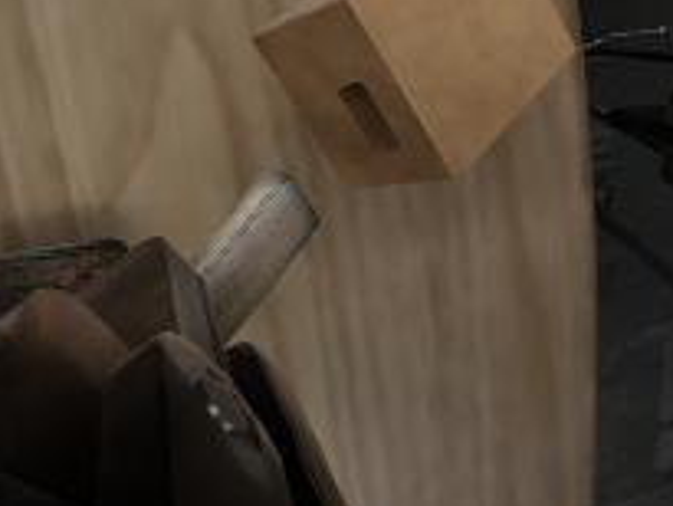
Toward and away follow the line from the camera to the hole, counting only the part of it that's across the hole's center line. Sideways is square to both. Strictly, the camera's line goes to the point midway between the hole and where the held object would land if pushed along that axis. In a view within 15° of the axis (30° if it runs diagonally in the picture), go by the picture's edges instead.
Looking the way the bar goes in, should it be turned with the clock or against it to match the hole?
Against it
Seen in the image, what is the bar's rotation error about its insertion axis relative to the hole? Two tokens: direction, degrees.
clockwise 11
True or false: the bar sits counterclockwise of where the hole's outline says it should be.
False.
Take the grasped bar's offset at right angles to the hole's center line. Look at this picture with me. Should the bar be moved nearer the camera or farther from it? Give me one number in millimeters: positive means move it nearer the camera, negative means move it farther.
+9.5 mm
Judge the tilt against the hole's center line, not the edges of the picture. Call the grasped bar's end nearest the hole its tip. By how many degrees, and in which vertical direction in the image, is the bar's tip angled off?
9° up
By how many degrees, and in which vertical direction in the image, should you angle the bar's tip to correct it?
9° down
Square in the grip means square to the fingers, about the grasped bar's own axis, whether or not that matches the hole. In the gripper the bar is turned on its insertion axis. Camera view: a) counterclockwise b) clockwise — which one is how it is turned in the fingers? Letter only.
b
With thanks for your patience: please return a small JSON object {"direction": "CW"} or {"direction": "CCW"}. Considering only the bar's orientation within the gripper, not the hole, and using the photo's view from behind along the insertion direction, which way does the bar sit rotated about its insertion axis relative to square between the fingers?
{"direction": "CW"}
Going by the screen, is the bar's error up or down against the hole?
The error is down on the screen.
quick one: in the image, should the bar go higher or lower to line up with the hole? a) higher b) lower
a
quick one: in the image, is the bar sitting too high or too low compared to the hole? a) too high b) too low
b
